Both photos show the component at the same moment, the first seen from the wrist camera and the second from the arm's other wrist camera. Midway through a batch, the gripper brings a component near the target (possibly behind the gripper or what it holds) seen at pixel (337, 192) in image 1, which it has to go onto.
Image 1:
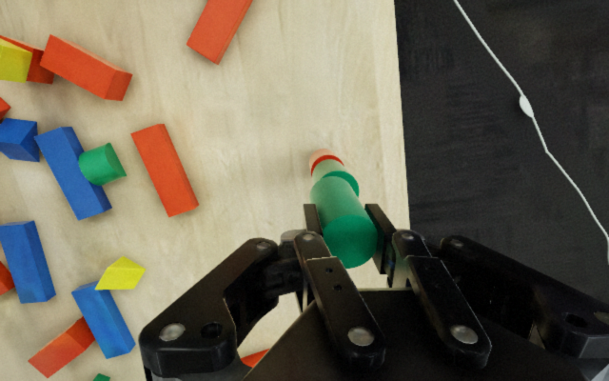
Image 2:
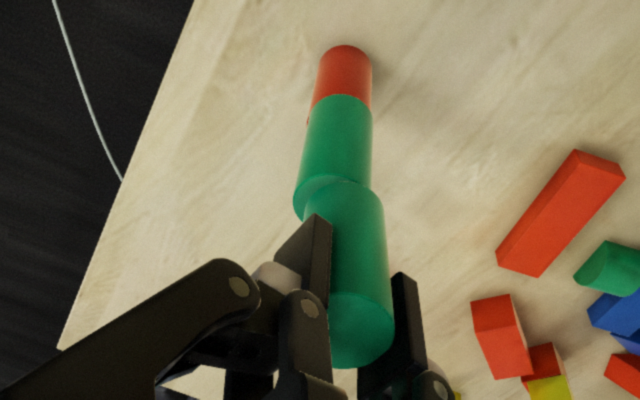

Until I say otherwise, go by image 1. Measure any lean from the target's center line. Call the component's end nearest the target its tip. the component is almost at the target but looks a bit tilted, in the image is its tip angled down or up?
its tip is angled up.
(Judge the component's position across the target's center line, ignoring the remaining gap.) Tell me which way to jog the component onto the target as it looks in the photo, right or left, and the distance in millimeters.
Right, 4.6 millimeters
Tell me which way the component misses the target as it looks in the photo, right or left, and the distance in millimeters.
Left, 4.6 millimeters
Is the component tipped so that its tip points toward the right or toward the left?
Its tip points toward the left.
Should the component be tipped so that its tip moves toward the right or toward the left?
Its tip should move toward the right.
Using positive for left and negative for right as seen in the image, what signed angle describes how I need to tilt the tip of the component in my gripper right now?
-2.8°
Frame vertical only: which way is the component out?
Toward the bottom
